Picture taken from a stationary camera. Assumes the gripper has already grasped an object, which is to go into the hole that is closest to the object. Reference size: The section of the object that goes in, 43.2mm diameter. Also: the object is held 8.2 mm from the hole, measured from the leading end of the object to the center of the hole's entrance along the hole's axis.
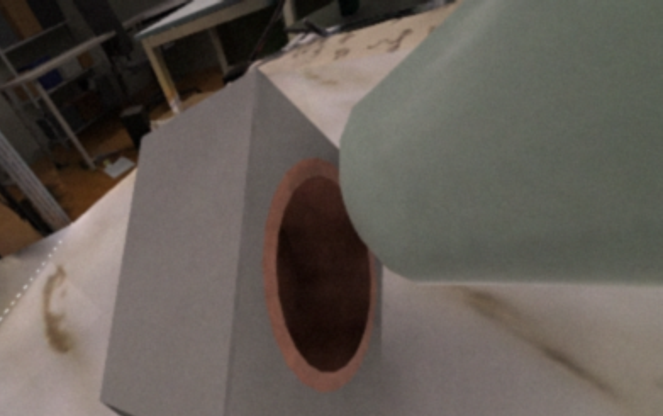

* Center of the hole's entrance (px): (333, 273)
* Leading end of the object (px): (350, 210)
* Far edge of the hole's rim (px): (369, 264)
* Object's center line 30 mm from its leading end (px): (550, 131)
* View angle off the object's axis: 78°
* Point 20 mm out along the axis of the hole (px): (432, 267)
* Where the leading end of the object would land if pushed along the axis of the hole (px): (313, 217)
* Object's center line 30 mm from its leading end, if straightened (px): (565, 170)

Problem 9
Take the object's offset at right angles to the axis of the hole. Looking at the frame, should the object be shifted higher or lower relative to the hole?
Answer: Lower

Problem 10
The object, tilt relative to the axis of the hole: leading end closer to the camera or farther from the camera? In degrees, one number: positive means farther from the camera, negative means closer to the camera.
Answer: -9

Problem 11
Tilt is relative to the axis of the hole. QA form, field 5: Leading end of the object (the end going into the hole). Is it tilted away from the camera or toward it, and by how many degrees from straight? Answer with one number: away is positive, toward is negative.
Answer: -9°

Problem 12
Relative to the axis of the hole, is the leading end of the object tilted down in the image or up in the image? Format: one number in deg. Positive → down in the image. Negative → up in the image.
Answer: 12

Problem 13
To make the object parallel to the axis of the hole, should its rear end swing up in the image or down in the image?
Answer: Down

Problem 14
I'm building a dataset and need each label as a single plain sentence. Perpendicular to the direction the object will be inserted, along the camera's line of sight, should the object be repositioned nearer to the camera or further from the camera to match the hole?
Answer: It should be repositioned further from the camera.

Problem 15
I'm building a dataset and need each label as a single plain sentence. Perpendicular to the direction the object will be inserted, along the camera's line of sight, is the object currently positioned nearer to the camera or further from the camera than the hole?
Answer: It is positioned nearer to the camera.
